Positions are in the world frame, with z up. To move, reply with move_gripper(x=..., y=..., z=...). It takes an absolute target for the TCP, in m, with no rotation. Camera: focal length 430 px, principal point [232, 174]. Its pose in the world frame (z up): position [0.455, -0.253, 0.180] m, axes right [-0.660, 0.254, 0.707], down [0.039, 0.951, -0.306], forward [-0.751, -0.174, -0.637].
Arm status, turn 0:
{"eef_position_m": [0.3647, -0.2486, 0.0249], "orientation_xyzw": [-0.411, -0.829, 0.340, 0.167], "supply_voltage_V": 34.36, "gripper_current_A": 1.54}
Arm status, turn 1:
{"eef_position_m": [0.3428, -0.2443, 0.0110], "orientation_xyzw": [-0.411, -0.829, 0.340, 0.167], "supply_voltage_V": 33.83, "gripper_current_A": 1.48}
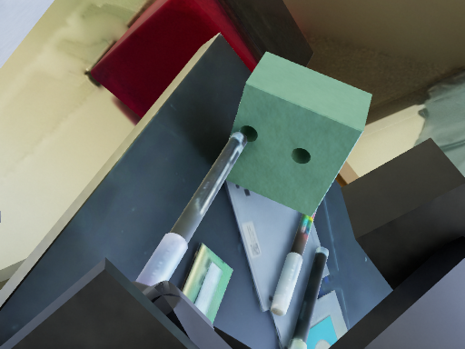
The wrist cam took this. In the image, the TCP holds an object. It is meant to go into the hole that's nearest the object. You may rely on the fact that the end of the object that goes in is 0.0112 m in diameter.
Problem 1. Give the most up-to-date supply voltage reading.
33.83 V
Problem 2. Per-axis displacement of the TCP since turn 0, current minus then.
[-0.0219, 0.0043, -0.0139]
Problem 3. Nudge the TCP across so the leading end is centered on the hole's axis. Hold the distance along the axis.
move_gripper(x=0.3422, y=-0.2435, z=0.0166)
